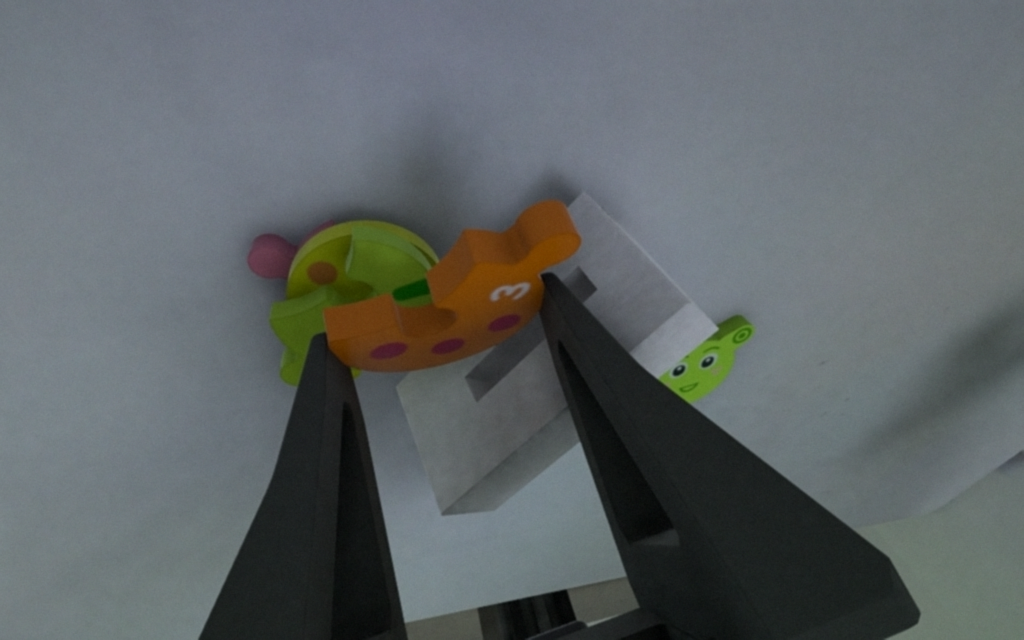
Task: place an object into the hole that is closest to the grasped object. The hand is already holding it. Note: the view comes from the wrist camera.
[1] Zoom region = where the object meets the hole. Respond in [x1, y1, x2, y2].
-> [230, 20, 680, 470]
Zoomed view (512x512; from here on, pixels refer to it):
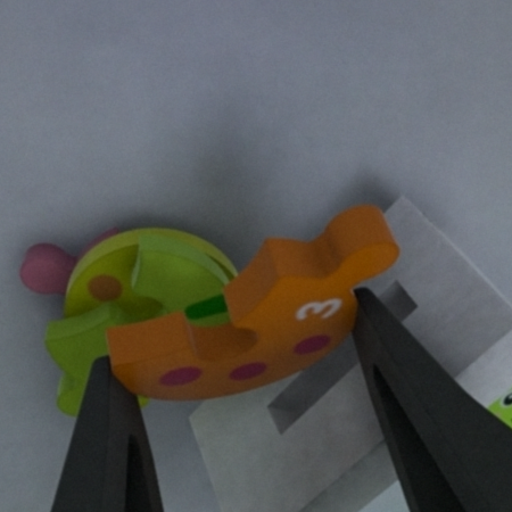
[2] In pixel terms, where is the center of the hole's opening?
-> [336, 360]
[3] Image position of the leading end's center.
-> [306, 350]
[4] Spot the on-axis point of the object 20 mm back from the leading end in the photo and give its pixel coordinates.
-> [252, 335]
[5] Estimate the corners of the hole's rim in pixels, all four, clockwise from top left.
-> [266, 406], [396, 279], [418, 306], [280, 435]
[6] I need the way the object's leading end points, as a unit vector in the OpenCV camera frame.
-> [0.54, 0.17, 0.82]
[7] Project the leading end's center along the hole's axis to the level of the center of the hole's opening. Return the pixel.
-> [335, 362]
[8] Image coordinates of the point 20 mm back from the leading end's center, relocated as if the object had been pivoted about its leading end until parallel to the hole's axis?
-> [247, 327]
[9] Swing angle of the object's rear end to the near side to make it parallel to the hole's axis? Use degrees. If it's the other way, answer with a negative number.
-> -6
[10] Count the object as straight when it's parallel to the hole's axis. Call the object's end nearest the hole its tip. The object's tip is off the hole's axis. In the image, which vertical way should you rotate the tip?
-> Down
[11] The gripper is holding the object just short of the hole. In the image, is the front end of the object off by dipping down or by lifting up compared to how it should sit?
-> up
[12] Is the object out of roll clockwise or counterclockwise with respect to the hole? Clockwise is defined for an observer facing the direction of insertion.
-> Clockwise
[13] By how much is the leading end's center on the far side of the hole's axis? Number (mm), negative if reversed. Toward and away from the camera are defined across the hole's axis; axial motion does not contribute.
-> 0
